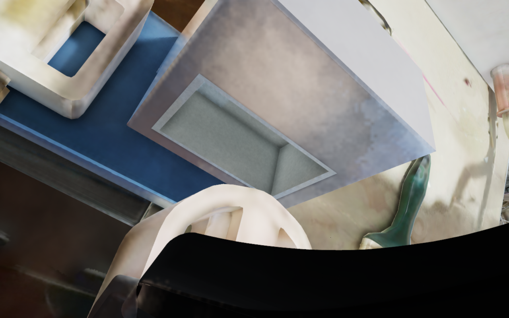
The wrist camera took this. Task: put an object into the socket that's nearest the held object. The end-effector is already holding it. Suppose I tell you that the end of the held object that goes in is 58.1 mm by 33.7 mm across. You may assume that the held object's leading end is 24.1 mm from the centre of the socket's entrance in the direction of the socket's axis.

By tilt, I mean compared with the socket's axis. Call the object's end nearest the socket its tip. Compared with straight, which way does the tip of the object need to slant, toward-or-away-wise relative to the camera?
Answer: Away from the camera

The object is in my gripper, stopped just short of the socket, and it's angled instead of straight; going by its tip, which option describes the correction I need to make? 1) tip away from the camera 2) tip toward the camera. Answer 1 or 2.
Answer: 1
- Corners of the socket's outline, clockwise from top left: [204, 81], [328, 171], [270, 197], [159, 130]
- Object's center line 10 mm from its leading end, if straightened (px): [231, 229]

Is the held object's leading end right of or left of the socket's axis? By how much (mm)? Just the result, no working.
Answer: Right, 3 mm

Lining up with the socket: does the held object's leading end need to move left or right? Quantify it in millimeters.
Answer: Left, 3 mm
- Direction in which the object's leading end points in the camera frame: [0.22, -0.83, 0.52]

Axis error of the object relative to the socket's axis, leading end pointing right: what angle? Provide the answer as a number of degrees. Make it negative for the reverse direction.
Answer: 0
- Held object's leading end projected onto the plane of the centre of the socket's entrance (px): [251, 152]
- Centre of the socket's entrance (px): [243, 150]
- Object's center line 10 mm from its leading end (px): [231, 230]
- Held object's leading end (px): [238, 204]
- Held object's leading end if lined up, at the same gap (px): [229, 201]
